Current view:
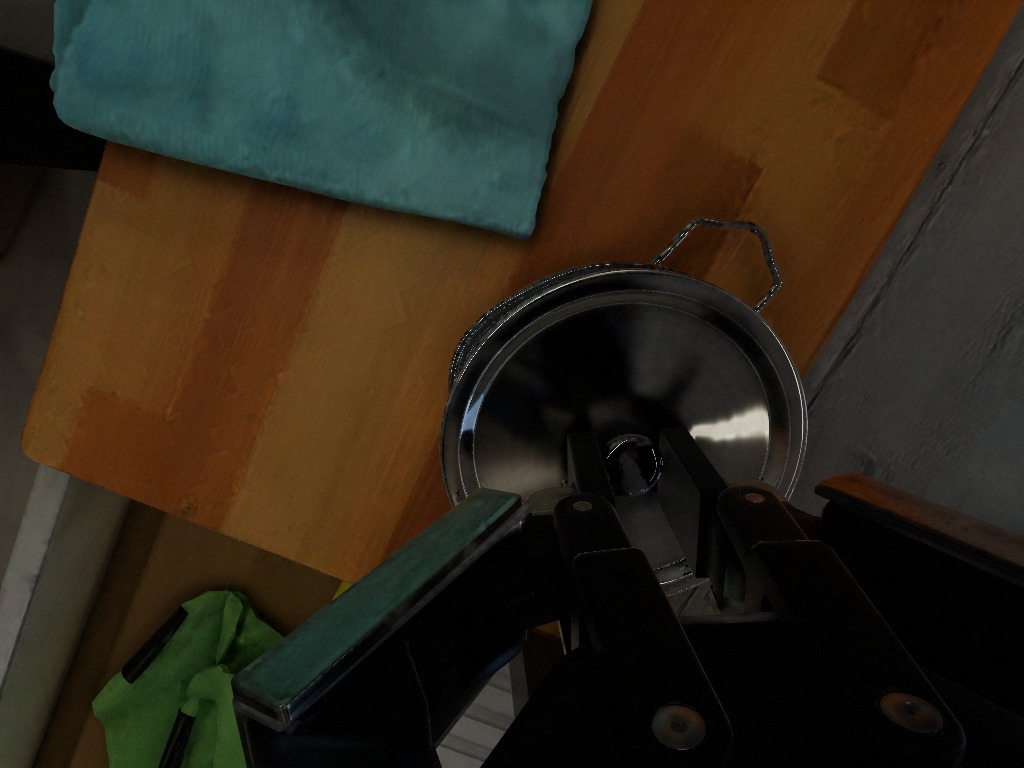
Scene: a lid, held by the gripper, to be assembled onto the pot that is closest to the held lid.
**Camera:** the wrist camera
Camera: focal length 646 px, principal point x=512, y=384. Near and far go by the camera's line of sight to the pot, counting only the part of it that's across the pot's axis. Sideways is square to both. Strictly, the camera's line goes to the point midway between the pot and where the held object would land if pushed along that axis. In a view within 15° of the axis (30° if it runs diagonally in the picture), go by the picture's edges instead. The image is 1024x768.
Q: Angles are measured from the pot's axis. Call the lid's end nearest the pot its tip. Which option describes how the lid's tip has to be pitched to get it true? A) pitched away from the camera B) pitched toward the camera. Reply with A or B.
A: A
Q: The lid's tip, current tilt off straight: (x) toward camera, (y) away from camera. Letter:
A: x
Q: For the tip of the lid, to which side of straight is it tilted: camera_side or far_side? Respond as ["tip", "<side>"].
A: ["tip", "camera_side"]
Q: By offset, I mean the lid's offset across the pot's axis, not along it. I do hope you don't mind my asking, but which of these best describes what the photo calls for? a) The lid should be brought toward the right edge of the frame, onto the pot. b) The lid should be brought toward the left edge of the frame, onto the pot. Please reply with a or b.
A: a
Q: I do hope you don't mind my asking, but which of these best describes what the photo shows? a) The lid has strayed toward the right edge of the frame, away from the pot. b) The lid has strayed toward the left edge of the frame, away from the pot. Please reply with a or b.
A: b
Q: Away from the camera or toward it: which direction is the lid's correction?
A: Away from the camera.
